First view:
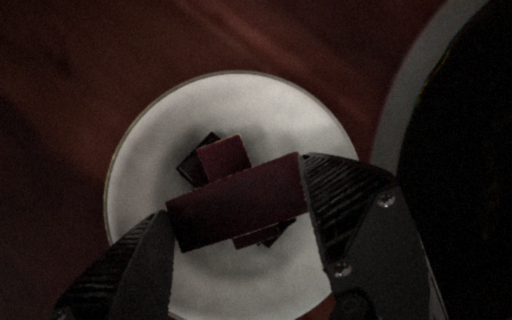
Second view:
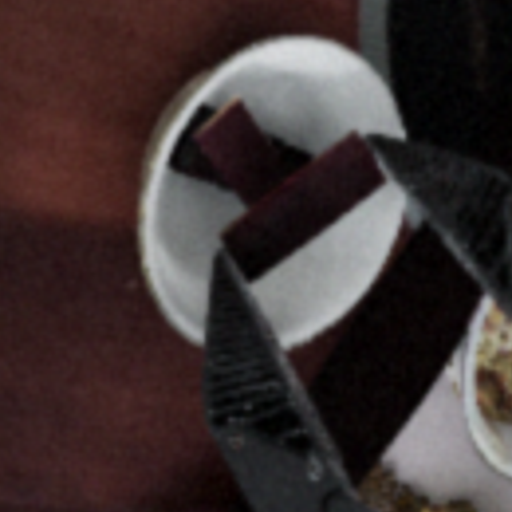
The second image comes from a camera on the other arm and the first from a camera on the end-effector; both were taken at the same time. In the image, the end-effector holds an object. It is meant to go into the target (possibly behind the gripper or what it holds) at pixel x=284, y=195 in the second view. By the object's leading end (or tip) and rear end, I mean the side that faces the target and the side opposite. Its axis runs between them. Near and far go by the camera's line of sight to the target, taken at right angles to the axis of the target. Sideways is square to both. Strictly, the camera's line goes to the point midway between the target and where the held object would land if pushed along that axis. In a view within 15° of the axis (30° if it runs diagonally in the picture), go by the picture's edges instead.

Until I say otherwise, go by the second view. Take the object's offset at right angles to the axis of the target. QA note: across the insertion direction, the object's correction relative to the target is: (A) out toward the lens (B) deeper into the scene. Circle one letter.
A
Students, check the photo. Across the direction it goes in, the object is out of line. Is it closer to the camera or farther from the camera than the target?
Farther
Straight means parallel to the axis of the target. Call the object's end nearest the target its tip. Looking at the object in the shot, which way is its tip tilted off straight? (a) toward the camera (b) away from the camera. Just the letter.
b
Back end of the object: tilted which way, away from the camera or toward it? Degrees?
Toward the camera, 6°
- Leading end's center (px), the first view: (239, 204)
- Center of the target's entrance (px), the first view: (236, 201)
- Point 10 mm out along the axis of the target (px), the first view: (237, 203)
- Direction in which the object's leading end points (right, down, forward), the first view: [0.19, -0.06, 0.98]
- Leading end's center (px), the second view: (302, 205)
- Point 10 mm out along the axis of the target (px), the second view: (299, 204)
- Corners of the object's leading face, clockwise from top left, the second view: (213, 233), (355, 127), (387, 178), (249, 283)
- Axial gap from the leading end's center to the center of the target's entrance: 10.5 mm
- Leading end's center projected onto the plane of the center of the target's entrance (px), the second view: (286, 195)
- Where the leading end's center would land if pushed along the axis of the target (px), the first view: (238, 202)
